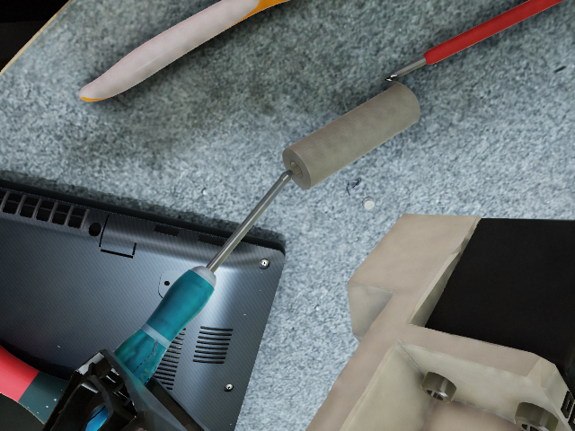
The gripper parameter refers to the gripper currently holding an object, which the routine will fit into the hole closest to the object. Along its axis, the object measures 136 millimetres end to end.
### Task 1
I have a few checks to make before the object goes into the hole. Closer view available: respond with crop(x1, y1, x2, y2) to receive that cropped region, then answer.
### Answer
crop(210, 130, 310, 230)
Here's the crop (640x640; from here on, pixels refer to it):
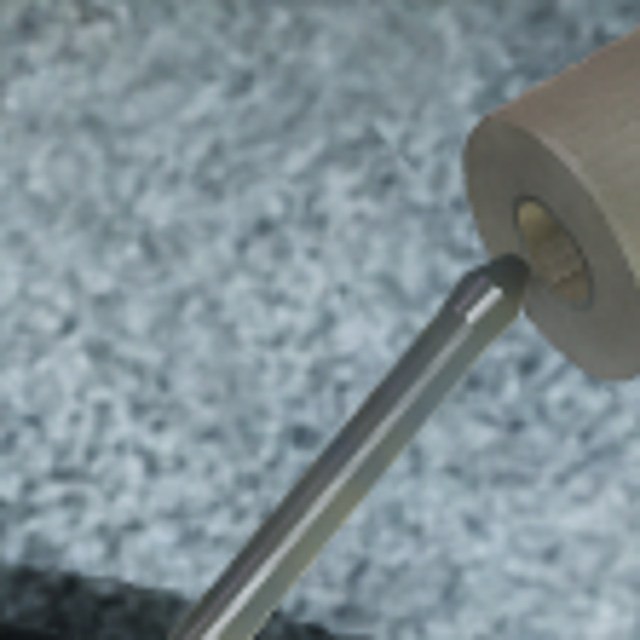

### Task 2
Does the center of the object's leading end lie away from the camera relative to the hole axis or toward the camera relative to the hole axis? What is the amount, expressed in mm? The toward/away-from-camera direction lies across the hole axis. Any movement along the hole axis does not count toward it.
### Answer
Toward, 0.1 mm

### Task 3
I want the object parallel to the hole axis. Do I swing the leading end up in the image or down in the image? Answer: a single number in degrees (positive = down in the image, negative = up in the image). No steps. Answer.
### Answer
19

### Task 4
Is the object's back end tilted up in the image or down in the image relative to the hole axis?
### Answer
Down

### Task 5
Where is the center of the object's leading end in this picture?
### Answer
(517, 262)

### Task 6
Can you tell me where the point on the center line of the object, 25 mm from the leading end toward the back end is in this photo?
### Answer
(277, 566)

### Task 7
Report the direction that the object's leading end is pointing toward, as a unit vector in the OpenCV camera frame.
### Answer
[0.57, -0.75, 0.34]

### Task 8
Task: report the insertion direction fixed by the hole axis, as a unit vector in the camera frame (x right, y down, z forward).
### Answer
[0.79, -0.51, 0.35]

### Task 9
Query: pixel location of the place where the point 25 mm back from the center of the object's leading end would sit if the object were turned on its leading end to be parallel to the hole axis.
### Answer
(183, 463)

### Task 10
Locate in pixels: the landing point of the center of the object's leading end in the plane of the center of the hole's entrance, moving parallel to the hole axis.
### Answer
(548, 243)
